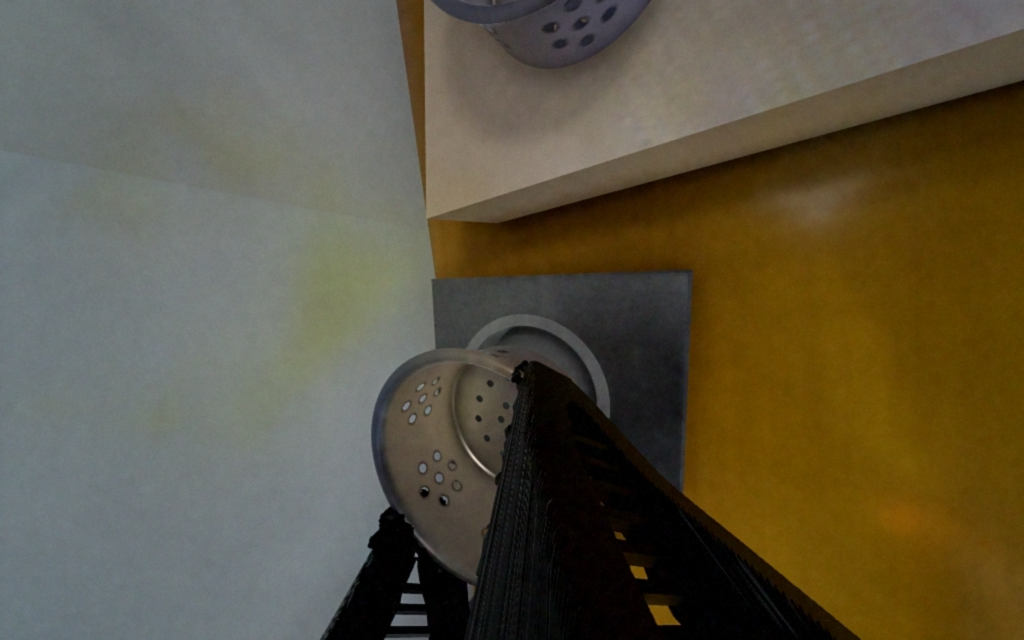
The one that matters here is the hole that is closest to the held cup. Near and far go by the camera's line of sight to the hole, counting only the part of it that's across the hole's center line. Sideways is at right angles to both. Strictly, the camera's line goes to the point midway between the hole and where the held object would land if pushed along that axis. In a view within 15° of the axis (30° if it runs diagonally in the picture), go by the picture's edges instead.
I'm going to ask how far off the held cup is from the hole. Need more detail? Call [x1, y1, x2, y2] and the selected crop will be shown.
[410, 270, 700, 560]
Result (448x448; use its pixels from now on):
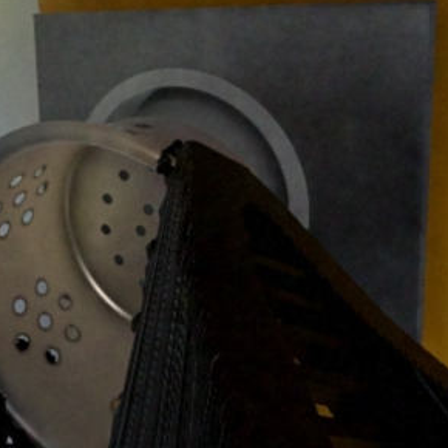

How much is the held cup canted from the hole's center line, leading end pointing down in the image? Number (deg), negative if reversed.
-3

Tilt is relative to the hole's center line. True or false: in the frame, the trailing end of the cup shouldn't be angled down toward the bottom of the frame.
True

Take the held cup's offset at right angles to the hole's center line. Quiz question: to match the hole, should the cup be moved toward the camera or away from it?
Away from it

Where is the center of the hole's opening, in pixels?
[179, 193]

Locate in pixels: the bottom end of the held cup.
[164, 230]

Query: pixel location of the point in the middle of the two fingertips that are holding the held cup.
[99, 266]

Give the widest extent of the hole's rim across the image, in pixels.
223

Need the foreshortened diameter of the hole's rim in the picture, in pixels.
186

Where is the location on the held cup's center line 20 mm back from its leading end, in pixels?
[127, 273]

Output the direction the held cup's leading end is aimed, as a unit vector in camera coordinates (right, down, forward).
[0.41, -0.17, 0.90]

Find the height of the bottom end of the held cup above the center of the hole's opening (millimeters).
28.5

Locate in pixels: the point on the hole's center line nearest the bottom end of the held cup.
[133, 230]

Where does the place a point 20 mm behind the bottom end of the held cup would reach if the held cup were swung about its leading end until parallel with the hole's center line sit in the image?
[123, 268]

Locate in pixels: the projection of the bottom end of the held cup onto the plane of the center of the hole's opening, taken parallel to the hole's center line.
[205, 192]
